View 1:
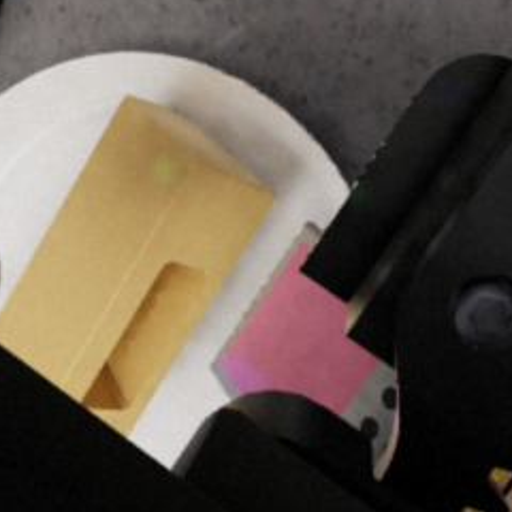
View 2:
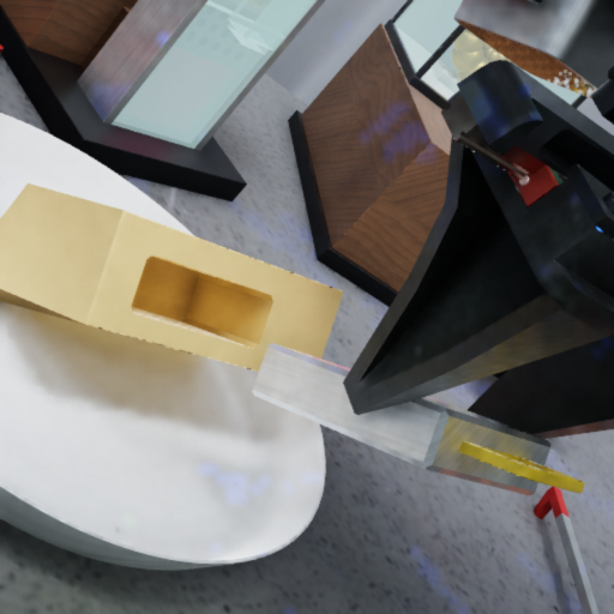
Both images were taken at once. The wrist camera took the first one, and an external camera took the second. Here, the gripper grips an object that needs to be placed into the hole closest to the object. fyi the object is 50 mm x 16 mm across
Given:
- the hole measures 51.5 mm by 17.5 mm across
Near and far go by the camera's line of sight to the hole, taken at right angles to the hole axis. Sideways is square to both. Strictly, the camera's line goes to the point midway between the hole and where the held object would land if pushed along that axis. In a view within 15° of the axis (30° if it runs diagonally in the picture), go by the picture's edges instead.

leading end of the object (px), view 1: (272, 299)
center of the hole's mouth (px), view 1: (146, 339)
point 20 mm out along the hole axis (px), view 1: (174, 385)
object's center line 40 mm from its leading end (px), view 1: (365, 403)
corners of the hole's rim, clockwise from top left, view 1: (167, 259), (212, 272), (127, 411), (77, 407)
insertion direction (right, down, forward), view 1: [-0.54, -0.43, 0.72]
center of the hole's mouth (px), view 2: (205, 304)
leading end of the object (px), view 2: (315, 384)
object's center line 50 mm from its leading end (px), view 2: (437, 433)
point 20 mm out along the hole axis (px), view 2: (249, 319)
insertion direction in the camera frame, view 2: [-0.67, -0.22, 0.71]
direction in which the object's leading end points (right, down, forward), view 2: [-0.66, -0.22, 0.72]
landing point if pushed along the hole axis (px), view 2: (267, 366)
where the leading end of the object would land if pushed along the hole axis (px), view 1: (233, 257)

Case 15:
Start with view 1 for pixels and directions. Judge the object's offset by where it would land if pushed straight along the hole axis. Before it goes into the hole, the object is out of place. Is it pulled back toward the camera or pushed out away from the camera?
Pulled back

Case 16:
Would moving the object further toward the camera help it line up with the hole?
No

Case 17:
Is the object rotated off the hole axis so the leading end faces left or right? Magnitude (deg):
right, 1°

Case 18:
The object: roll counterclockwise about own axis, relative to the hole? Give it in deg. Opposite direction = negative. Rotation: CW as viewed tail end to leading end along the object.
-1
